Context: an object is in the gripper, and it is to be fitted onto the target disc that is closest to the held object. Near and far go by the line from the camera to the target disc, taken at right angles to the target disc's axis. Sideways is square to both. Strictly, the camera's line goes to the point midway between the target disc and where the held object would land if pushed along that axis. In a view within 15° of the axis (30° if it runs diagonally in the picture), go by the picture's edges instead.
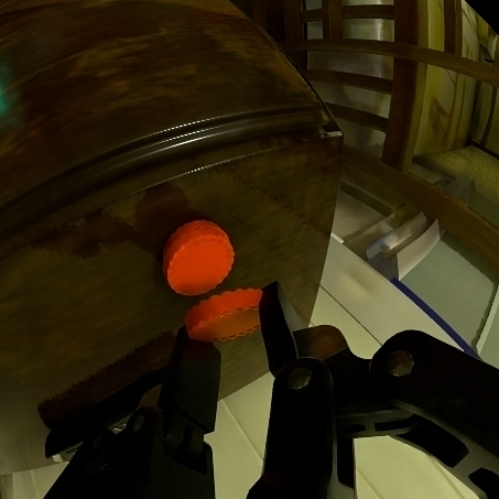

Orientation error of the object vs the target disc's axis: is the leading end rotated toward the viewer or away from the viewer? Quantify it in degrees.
toward, 11.0 deg
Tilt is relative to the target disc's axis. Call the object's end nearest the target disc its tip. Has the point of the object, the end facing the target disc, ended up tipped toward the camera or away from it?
Toward the camera
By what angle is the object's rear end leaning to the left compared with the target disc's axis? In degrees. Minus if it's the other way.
18.0
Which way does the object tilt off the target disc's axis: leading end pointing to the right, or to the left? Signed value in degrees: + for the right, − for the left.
18.0
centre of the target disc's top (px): (202,268)
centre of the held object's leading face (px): (227,309)
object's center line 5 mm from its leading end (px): (231,322)
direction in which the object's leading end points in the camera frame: [-0.26, -0.81, 0.52]
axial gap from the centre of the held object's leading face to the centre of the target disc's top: 25.0 mm
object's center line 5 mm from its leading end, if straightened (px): (234,319)
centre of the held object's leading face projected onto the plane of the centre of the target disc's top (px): (199,270)
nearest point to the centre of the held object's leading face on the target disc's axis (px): (231,307)
